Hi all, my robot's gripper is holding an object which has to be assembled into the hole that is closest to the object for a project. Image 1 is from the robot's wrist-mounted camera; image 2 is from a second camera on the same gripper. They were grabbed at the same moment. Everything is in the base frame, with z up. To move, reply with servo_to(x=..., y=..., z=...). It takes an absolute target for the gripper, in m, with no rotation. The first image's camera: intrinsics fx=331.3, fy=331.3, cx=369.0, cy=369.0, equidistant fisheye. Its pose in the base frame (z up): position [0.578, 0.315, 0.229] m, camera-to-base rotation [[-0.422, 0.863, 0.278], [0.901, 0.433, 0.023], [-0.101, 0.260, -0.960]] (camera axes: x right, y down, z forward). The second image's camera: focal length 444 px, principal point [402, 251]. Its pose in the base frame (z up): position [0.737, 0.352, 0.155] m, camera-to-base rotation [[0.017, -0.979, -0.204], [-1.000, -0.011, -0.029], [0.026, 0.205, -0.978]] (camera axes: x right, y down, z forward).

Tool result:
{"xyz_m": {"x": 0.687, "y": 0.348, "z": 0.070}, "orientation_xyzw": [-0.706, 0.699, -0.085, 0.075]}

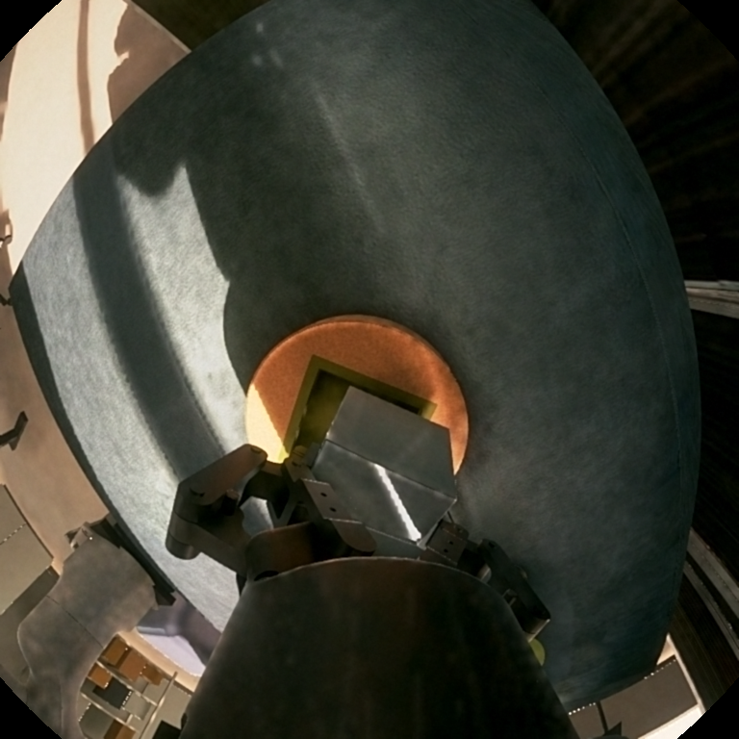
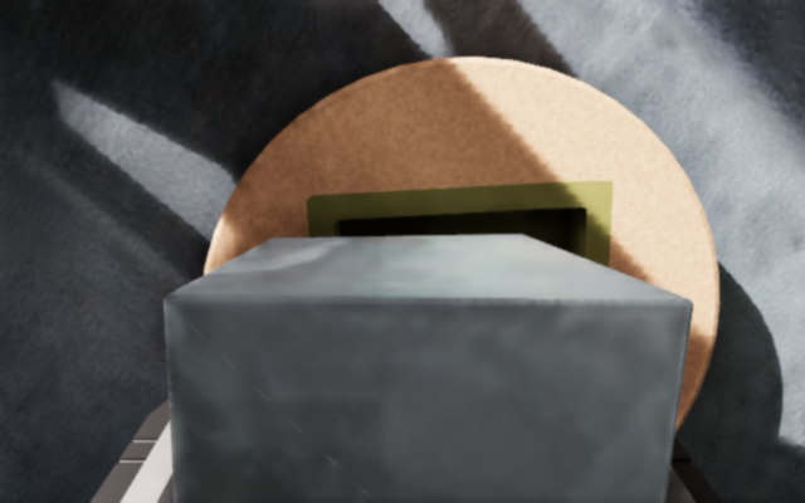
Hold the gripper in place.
servo_to(x=0.687, y=0.348, z=0.070)
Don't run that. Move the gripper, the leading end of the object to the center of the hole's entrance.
servo_to(x=0.690, y=0.328, z=0.061)
